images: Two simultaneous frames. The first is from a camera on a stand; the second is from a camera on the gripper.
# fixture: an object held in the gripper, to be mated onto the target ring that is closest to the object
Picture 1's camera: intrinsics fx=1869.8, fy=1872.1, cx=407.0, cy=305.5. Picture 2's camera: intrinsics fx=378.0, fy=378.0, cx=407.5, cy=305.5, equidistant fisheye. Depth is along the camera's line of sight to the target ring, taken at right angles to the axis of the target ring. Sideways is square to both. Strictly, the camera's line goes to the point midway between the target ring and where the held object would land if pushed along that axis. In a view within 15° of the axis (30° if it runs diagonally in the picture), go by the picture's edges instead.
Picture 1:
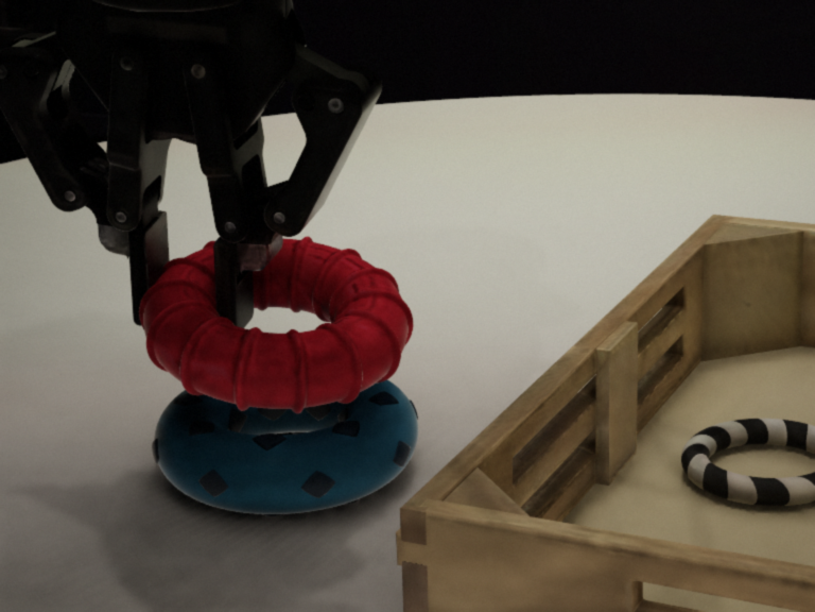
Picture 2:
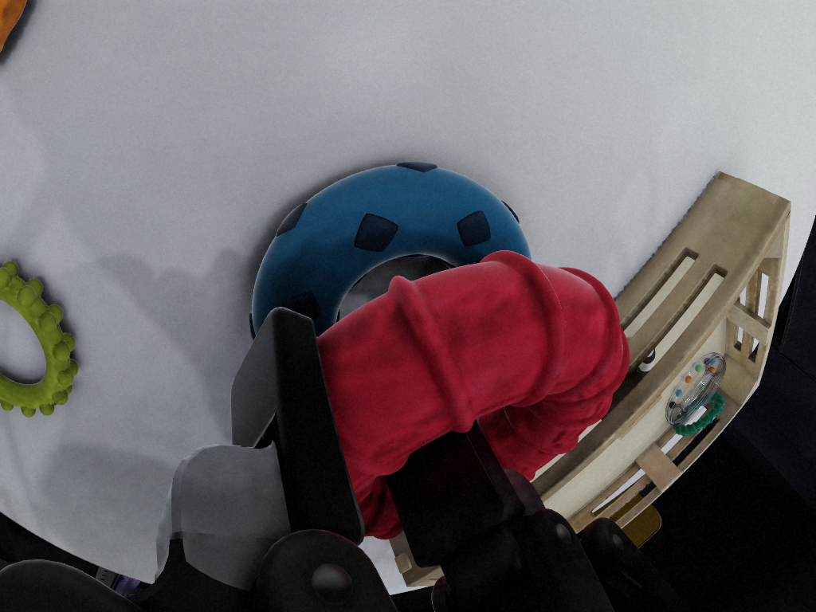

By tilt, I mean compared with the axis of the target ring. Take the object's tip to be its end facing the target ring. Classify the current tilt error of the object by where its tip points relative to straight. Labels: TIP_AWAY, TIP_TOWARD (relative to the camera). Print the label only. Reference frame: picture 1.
TIP_AWAY

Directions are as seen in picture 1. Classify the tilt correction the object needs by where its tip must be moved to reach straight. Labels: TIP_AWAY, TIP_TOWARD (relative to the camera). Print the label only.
TIP_TOWARD

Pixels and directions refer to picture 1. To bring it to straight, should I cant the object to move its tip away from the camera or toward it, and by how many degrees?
Tip toward the camera, 11°

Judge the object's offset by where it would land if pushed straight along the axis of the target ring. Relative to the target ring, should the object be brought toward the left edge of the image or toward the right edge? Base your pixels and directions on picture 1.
It should be brought toward the right edge.

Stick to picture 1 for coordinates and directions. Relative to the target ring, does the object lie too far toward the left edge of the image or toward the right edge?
It lies too far toward the left edge.

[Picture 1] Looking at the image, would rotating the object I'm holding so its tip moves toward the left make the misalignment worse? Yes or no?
Yes

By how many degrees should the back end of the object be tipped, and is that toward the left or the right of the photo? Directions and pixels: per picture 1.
6°, toward the left.

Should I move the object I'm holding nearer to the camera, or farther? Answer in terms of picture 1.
I should move it farther.

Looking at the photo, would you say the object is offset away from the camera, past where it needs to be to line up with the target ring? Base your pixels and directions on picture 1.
No

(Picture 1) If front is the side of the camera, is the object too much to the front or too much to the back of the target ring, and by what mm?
Too much to the front, 2.6 mm.
